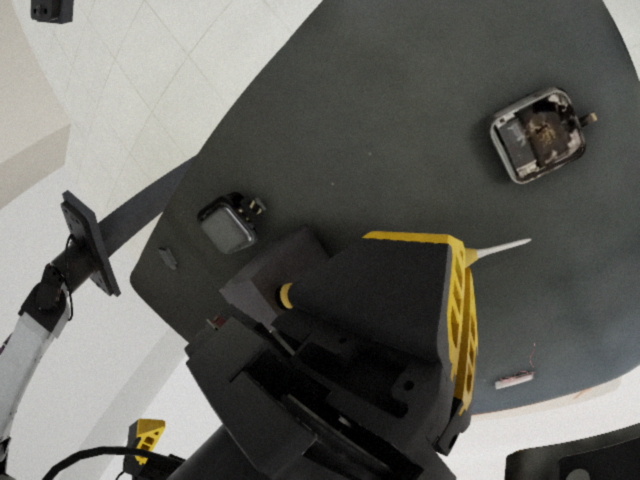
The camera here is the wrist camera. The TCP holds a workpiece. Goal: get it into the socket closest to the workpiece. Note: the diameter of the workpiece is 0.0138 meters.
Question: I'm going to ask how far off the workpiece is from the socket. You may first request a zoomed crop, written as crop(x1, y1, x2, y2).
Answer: crop(240, 240, 340, 340)
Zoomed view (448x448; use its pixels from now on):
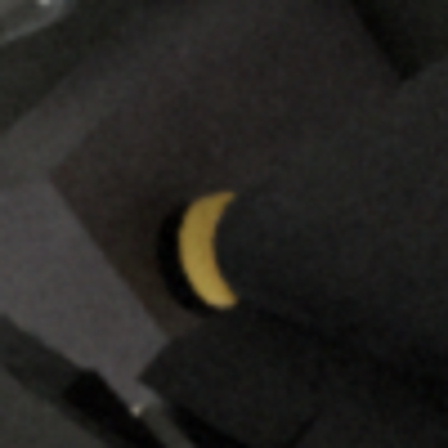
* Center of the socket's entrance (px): (202, 259)
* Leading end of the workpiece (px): (210, 252)
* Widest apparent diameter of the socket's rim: 118 px
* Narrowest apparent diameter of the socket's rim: 86 px
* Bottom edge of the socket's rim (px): (217, 316)
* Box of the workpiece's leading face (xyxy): [174, 198, 244, 307]
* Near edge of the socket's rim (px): (158, 270)
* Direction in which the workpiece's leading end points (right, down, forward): [-0.83, 0.25, 0.49]
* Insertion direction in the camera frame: [-0.74, 0.30, 0.61]
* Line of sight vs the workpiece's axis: 52°
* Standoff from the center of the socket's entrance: 4.7 mm
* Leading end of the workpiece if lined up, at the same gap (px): (226, 252)
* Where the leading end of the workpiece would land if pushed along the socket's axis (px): (186, 258)

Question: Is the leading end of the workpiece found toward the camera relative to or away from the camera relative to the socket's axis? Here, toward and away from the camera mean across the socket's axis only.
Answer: Toward

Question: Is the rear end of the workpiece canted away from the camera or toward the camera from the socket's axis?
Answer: Away
